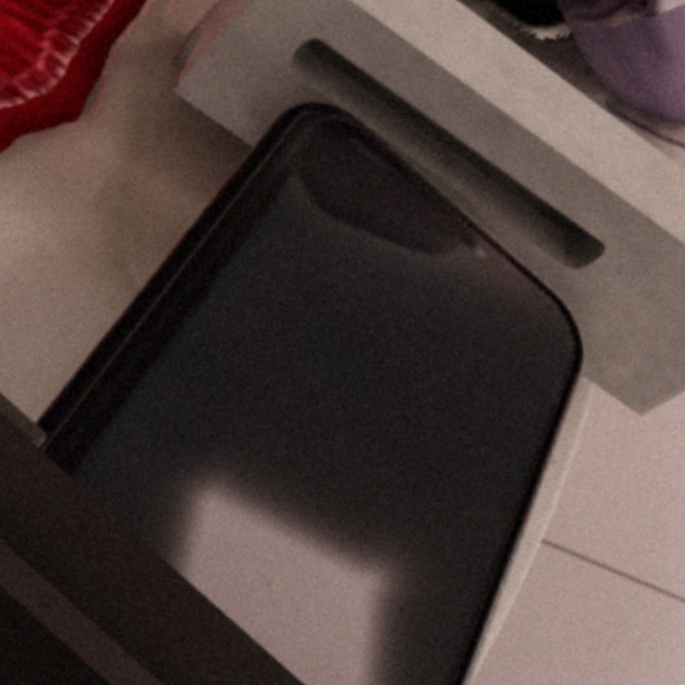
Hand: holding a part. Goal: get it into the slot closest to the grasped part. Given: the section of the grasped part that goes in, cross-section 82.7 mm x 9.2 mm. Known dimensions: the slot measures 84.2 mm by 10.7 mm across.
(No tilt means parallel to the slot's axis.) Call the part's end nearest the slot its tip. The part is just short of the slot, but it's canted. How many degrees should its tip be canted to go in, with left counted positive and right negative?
+13.1°

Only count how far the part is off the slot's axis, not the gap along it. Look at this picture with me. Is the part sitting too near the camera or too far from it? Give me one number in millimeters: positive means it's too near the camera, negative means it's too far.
-5 mm

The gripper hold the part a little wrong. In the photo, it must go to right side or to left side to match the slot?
Left side
